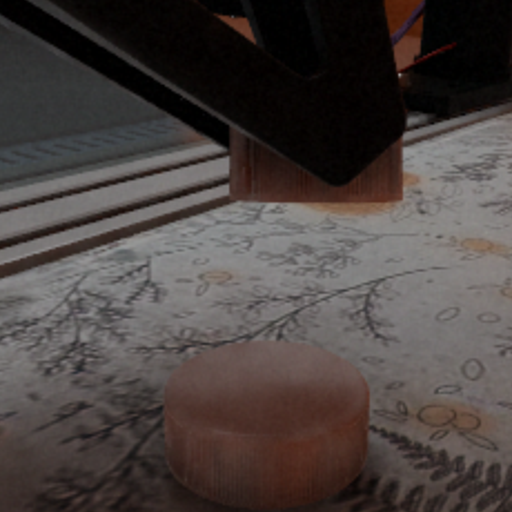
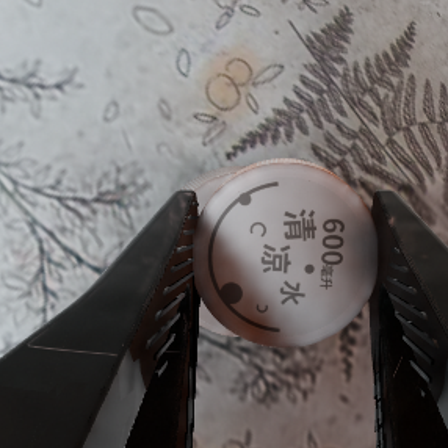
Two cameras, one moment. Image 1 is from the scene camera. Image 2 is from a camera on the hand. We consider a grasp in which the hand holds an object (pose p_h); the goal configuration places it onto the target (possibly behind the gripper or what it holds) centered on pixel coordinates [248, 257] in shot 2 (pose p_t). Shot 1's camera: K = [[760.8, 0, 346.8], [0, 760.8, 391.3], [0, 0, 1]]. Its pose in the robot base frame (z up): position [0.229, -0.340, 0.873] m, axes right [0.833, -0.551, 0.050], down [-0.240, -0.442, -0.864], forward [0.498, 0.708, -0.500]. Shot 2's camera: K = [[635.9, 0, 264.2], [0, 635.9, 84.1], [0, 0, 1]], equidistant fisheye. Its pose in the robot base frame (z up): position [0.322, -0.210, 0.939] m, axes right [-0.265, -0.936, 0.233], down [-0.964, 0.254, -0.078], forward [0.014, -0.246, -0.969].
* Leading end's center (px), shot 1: (316, 200)
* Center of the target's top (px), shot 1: (267, 383)
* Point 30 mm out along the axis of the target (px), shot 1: (267, 227)
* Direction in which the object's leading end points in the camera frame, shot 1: [0.00, 0.96, 0.27]
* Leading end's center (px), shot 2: (283, 243)
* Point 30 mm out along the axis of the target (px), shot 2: (283, 288)
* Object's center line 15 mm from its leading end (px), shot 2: (285, 257)
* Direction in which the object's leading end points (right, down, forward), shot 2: [0.01, 0.11, 0.99]
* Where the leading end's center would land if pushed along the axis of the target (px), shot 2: (243, 218)
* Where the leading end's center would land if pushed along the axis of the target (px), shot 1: (311, 375)
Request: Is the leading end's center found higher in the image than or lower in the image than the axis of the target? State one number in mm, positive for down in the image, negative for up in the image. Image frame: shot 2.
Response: -8.8
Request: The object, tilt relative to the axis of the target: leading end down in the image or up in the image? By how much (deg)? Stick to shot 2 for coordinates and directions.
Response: Down, 2°
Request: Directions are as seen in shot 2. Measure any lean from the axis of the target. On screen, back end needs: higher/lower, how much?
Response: Lower, 2°
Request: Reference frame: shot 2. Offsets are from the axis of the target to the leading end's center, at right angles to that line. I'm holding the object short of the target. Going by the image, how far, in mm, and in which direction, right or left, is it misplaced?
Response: 1.1 mm, left
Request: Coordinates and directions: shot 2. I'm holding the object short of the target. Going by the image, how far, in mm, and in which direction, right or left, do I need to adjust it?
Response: 1.1 mm, right
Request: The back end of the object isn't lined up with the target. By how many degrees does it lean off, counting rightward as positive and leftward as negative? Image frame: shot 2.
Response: -14°
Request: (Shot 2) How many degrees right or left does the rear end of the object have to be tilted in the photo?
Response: 14° right.
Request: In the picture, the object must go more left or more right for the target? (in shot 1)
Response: More left
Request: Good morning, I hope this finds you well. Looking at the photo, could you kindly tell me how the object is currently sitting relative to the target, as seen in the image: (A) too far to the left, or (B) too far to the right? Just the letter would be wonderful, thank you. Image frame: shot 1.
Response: B
